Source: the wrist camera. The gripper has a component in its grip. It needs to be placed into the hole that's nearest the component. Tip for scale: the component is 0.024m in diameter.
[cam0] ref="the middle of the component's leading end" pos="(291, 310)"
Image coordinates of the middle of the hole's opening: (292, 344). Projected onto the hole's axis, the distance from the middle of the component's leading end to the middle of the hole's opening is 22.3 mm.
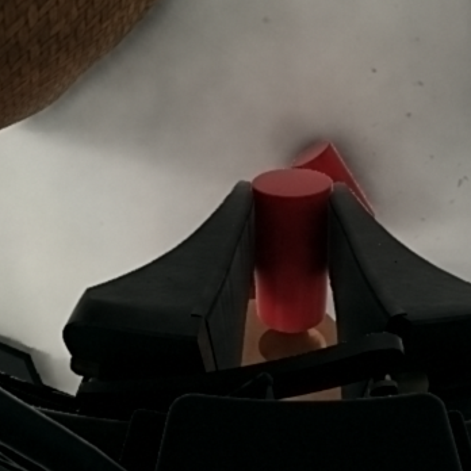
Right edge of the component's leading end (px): (326, 309)
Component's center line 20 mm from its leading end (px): (292, 263)
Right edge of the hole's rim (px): (325, 344)
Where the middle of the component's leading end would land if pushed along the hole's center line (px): (291, 353)
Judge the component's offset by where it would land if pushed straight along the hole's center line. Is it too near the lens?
Yes
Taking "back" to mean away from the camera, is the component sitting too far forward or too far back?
too far forward
